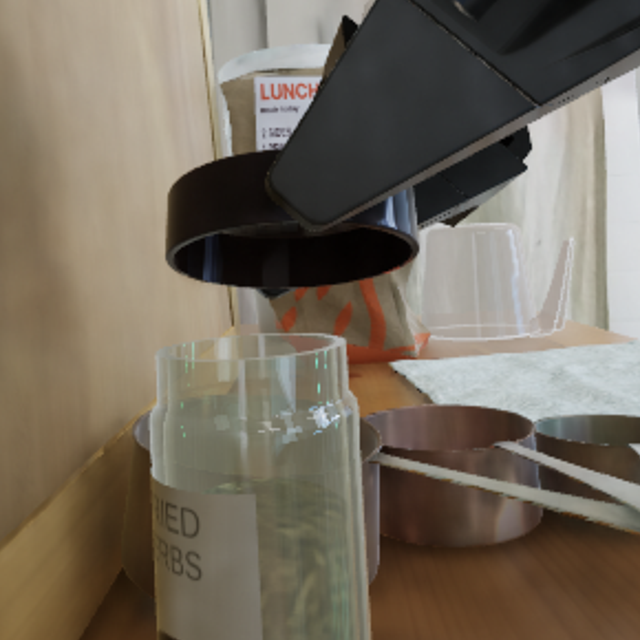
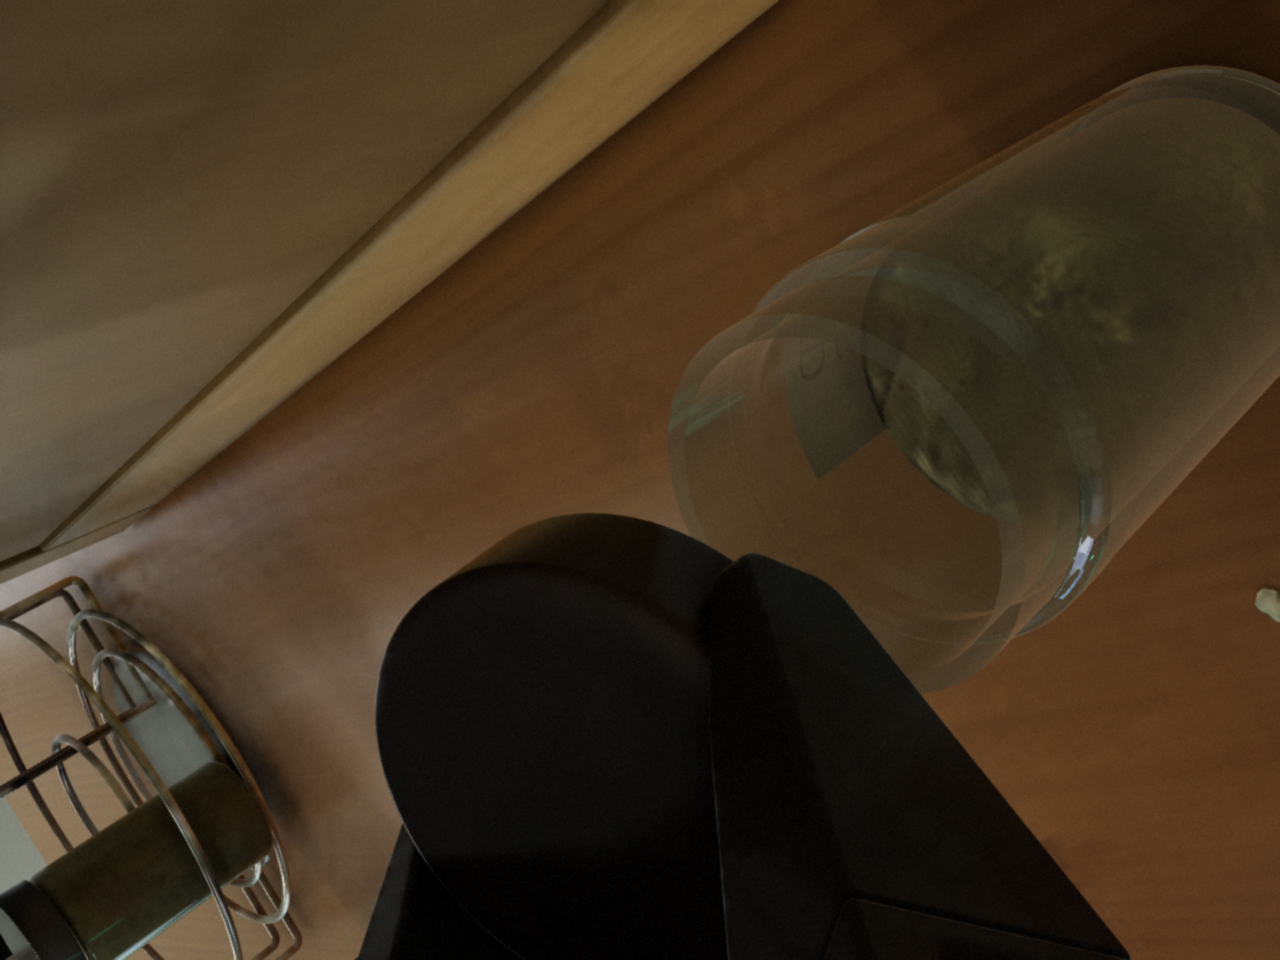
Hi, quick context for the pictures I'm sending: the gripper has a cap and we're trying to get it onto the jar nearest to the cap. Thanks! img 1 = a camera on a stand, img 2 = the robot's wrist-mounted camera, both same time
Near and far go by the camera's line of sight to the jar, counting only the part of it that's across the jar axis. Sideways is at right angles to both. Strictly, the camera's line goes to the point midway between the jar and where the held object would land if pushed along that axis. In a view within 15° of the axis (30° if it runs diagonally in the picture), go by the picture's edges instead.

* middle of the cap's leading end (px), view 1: [293, 260]
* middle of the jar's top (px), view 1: [251, 345]
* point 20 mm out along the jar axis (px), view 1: [246, 245]
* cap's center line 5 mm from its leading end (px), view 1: [291, 233]
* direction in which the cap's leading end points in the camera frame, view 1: [0.04, 0.94, -0.35]
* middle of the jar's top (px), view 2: [829, 512]
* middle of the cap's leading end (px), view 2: [638, 729]
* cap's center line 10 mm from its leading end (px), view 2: [585, 787]
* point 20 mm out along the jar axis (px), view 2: [688, 623]
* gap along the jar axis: 16.8 mm
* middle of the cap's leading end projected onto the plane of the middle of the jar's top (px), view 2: [746, 639]
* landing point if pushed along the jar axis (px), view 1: [298, 357]
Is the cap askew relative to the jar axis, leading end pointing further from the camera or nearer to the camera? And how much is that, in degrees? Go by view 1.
nearer, 16 degrees
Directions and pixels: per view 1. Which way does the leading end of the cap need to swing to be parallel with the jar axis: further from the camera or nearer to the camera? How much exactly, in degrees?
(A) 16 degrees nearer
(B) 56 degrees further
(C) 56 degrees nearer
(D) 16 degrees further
D
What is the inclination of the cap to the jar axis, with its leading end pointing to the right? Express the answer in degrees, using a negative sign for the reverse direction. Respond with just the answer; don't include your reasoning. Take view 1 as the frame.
-1
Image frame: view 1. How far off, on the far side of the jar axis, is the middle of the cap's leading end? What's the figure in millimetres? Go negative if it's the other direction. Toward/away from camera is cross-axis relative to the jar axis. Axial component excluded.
-19.6
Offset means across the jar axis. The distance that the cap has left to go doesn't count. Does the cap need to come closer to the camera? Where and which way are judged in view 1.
No.
